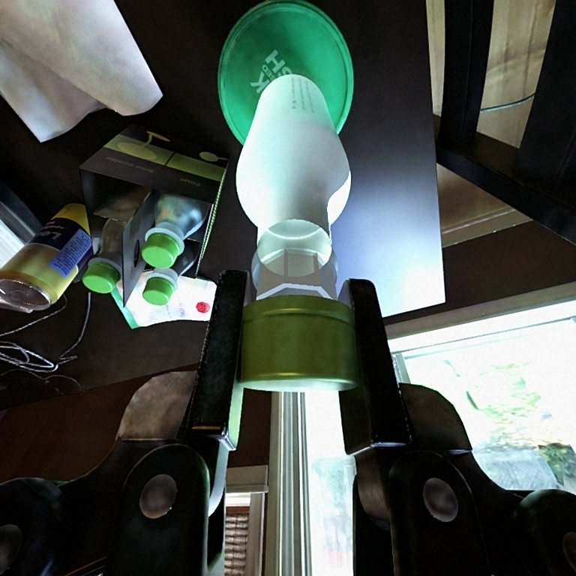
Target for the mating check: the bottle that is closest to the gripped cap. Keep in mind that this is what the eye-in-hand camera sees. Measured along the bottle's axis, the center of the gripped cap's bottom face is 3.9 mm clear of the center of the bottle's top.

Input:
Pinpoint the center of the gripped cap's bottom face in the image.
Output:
(296, 317)
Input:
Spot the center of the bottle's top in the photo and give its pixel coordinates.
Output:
(295, 311)
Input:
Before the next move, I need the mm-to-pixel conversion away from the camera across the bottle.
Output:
2.3
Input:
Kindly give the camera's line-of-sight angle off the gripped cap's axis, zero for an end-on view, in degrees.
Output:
71°
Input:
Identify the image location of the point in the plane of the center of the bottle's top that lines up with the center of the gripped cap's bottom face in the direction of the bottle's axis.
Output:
(296, 304)
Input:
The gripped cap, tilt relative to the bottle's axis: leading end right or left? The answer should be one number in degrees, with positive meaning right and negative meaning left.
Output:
1
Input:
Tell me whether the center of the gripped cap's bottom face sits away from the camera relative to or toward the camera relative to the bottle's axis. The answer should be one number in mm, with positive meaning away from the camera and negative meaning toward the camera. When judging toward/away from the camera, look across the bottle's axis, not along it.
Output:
-2.8
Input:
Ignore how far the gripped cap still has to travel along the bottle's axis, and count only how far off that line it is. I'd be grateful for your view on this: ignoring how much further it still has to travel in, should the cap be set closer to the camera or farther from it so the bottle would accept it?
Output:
farther
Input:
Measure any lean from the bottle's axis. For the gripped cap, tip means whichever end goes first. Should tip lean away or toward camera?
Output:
away
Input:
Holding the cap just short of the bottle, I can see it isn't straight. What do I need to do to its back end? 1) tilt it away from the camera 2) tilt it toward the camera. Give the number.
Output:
2
